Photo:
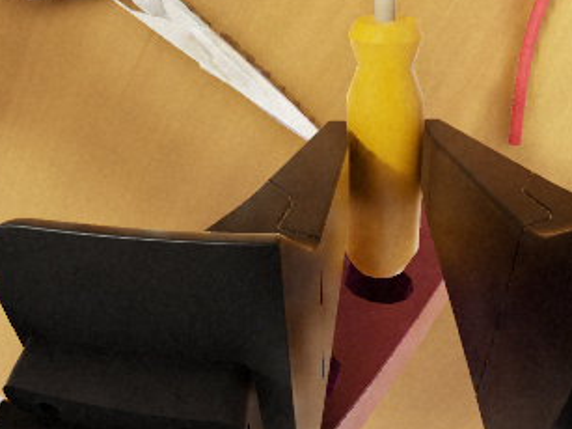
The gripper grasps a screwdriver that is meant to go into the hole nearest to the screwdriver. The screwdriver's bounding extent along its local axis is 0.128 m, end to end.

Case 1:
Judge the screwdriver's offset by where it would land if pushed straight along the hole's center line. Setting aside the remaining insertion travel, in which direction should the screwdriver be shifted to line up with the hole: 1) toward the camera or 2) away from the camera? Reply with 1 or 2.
2

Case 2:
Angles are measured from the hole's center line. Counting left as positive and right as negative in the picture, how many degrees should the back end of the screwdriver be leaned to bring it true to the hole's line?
-11°

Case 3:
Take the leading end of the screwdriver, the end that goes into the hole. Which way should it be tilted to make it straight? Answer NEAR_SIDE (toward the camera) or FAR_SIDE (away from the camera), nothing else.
NEAR_SIDE
